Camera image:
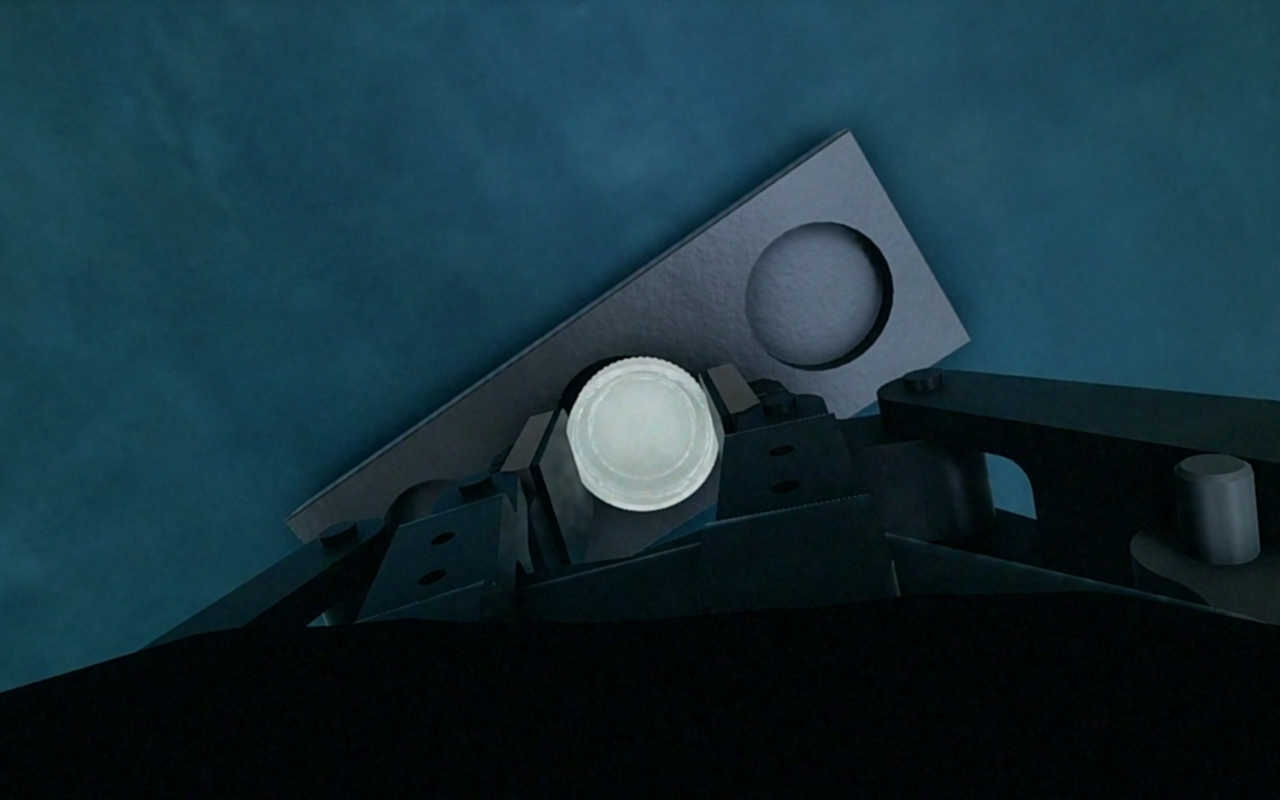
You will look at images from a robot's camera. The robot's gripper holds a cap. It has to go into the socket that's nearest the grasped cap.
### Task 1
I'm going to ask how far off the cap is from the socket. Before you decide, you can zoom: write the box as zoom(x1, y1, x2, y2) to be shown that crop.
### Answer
zoom(480, 270, 810, 600)
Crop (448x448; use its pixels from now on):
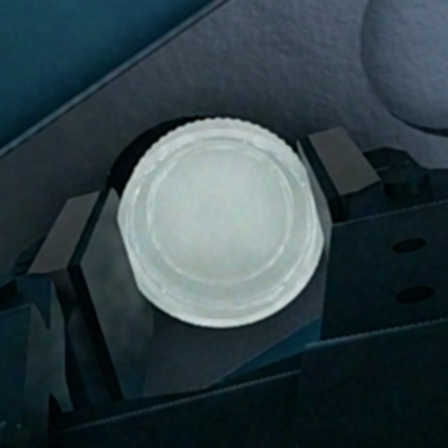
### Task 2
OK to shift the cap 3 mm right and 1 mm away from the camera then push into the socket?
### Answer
No. That move goes the wrong way. Move the cap 3 mm left and 1 mm away from the camera. Then push it straight in.
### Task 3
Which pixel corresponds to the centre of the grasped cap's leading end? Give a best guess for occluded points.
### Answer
(220, 209)
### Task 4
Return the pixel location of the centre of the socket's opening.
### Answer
(198, 211)
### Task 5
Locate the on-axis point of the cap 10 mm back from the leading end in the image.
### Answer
(220, 228)
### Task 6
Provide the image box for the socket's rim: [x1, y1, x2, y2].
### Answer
[101, 116, 295, 302]
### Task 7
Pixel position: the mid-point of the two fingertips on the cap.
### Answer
(223, 240)
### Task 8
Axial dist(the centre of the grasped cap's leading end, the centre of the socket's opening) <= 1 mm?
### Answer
Yes
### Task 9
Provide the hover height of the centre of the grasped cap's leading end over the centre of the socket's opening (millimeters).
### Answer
1 mm
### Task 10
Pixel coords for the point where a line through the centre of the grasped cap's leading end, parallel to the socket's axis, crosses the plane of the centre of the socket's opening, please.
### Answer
(220, 208)
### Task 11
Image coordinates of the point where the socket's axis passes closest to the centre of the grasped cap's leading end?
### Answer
(198, 212)
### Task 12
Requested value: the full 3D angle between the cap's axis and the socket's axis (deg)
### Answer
0°
